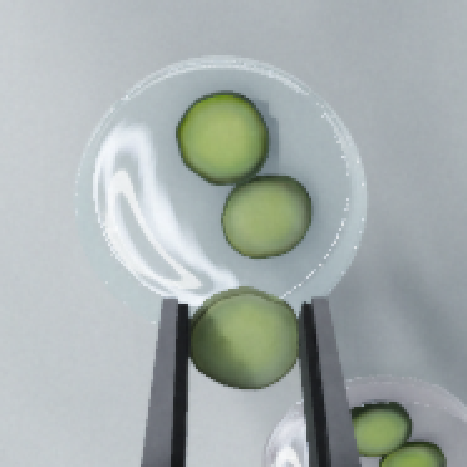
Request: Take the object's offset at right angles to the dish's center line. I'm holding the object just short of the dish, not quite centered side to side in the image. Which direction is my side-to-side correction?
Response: Leftward.

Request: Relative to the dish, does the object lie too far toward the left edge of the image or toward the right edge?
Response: It lies too far toward the right edge.

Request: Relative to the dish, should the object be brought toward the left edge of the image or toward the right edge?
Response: It should be brought toward the left edge.

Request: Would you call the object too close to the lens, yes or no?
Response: No

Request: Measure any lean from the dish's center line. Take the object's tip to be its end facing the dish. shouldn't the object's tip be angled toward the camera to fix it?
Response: yes

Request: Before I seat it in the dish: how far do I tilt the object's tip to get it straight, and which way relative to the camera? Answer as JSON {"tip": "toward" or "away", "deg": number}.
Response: {"tip": "toward", "deg": 10}
